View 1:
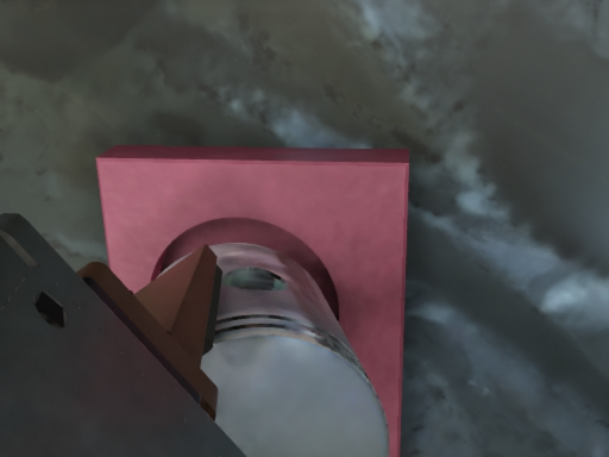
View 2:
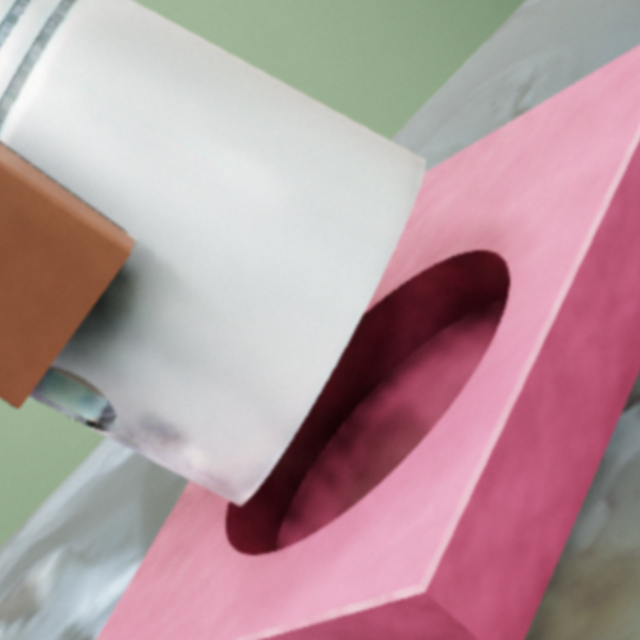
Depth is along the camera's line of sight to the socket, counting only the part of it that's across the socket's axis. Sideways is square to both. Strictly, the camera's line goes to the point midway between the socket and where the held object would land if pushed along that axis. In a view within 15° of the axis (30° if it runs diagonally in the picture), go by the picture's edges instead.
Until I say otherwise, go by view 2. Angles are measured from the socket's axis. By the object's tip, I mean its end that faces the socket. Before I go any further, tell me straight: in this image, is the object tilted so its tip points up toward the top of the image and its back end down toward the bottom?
Yes

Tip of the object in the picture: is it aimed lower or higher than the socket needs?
higher

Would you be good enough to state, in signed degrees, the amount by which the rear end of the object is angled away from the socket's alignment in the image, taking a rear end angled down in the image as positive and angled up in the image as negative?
+14°

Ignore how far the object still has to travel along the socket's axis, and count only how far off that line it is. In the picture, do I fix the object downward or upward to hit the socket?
Fix it downward in the picture.

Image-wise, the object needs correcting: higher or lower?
Lower

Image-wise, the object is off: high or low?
High

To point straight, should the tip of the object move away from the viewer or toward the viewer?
away

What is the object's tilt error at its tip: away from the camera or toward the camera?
The tip is off by 11° toward the camera.

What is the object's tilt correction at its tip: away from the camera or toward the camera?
The tip needs 11° away from the camera.

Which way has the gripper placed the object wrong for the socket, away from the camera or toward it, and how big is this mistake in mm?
Away from the camera, 2.1 mm.

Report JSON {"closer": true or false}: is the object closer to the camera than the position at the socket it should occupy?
{"closer": false}

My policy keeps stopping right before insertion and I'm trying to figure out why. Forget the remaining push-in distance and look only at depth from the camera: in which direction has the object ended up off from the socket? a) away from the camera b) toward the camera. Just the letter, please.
a
